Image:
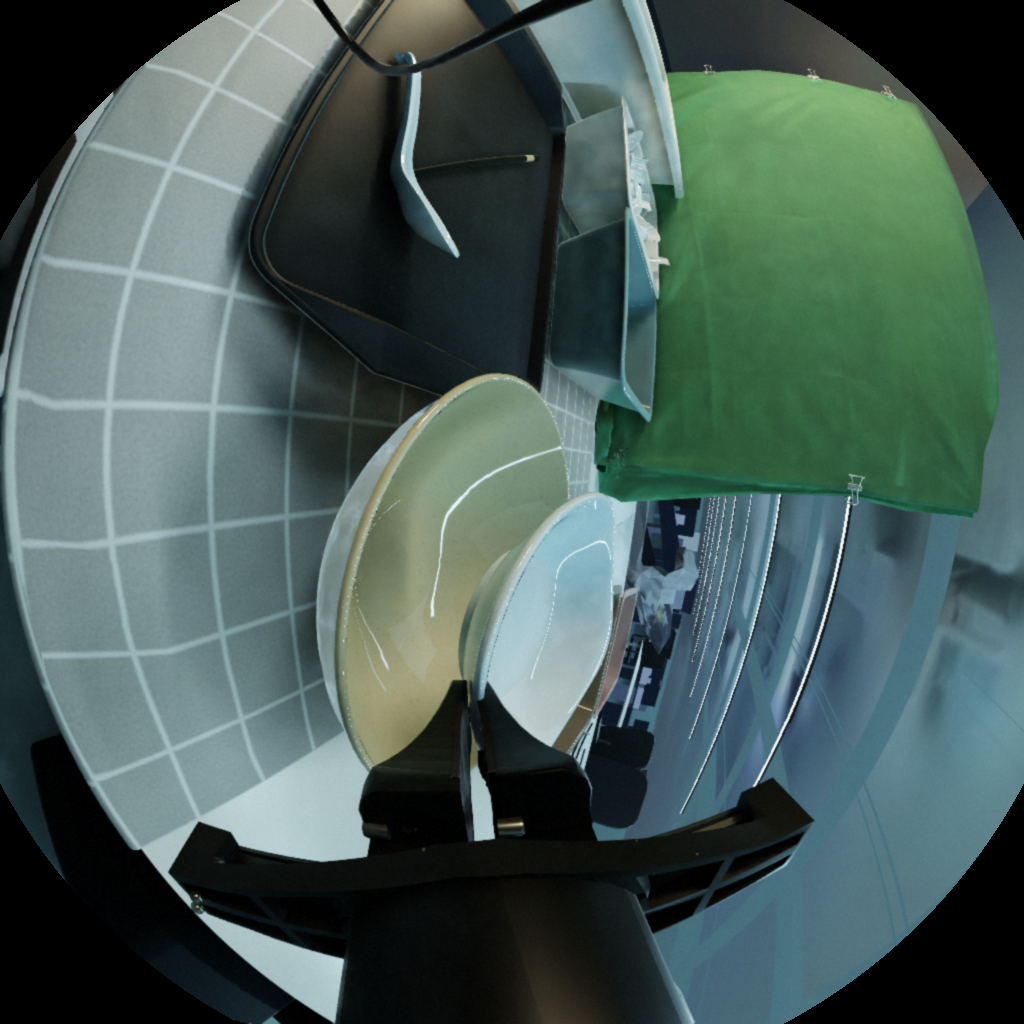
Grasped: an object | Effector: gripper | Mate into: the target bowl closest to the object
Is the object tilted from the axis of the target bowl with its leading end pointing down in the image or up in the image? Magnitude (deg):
up, 2 degrees
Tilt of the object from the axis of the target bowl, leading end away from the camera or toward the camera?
away
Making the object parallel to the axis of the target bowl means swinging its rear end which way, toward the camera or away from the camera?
away
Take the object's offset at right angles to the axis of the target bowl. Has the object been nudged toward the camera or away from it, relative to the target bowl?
Toward it
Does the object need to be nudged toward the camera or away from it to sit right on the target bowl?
Away from it
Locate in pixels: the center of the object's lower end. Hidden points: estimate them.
(507, 623)
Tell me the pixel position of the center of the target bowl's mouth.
(503, 595)
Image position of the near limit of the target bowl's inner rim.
(364, 544)
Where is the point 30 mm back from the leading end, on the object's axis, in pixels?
(563, 641)
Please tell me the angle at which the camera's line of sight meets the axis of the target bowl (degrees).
67 degrees
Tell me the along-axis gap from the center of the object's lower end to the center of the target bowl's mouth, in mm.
11 mm
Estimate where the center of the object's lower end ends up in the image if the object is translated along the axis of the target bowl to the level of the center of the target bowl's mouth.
(487, 617)
